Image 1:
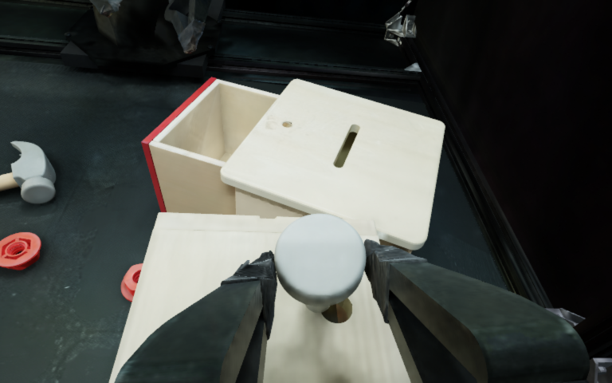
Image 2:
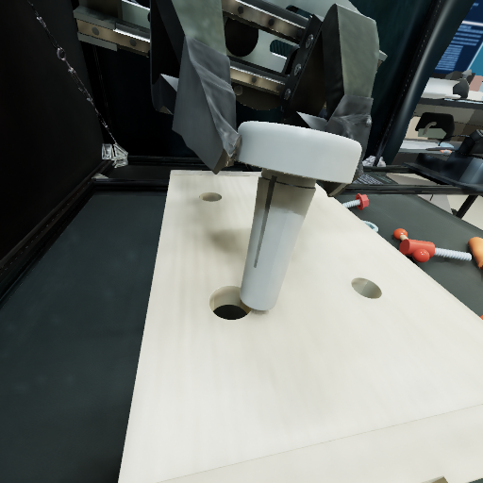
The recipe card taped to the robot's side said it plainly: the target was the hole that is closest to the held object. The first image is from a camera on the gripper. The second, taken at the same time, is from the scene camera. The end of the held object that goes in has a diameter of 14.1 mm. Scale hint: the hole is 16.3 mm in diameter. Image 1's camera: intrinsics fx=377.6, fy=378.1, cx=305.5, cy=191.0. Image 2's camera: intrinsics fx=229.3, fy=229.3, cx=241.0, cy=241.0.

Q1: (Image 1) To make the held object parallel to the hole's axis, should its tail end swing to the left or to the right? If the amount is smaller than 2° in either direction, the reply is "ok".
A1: right
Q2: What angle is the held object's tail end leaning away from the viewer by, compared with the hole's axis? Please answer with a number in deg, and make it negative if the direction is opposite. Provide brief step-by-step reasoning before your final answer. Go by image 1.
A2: Lower end at (317, 298)
50 mm back along its center line: (319, 258)
If it were straight, that would be at (335, 237)
The difference has a component of 23.0 px toward the viewer
At about 2.12 px/mm, that's 23.0 / 2.12 = 10.8 mm
Its tail end leans asin(10.8 / 50) = 12° that way, so its lower end points away from the viewer
Final answer: -12
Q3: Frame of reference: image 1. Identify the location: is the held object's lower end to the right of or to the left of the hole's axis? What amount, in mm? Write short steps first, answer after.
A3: Lower end at (317, 298), hole at (336, 307)
Gap along the axis ≈ 3.3 mm
Pushed straight in, it lands at (316, 302)
Its miss has a component of 19.8 px to the left
Scale that way ≈ 2.06 px/mm
Offset = 19.8 / 2.06 = 9.6 mm
Final answer: left, 9.6 mm
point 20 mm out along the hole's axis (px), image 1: (343, 286)
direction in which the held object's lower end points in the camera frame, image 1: [0.01, 0.54, 0.84]
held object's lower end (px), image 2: (257, 298)
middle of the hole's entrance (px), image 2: (231, 301)
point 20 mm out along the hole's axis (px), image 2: (234, 260)
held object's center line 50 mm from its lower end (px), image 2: (293, 155)
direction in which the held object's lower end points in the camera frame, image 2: [-0.18, 0.91, 0.38]
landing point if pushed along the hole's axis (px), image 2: (256, 304)
